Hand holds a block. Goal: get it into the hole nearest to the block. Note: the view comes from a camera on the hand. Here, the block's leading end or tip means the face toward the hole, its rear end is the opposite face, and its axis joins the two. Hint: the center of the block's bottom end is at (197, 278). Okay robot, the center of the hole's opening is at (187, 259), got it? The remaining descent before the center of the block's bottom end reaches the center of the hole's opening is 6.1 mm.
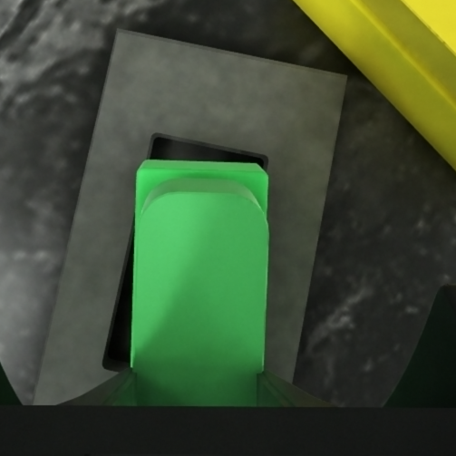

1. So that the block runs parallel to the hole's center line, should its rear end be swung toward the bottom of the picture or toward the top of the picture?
up
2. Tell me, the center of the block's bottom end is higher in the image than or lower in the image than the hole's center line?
lower
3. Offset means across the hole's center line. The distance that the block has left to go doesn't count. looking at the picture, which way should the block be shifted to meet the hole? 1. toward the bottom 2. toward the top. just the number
2
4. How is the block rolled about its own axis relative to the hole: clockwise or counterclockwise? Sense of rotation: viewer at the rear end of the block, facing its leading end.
counterclockwise
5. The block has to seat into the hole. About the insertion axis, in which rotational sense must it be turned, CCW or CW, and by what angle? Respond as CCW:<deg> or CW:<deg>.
CW:10
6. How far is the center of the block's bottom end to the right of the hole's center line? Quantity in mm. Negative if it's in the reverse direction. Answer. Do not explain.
2.7
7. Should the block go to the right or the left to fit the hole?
It should go to the left.
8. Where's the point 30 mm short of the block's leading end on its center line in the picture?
(198, 318)
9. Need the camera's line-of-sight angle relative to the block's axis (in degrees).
17 degrees
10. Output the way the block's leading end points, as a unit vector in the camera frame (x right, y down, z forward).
[-0.02, -0.05, 1.00]
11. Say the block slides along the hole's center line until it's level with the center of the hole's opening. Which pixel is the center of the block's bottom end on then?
(196, 276)
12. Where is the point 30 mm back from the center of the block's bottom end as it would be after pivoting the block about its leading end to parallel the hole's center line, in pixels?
(198, 293)
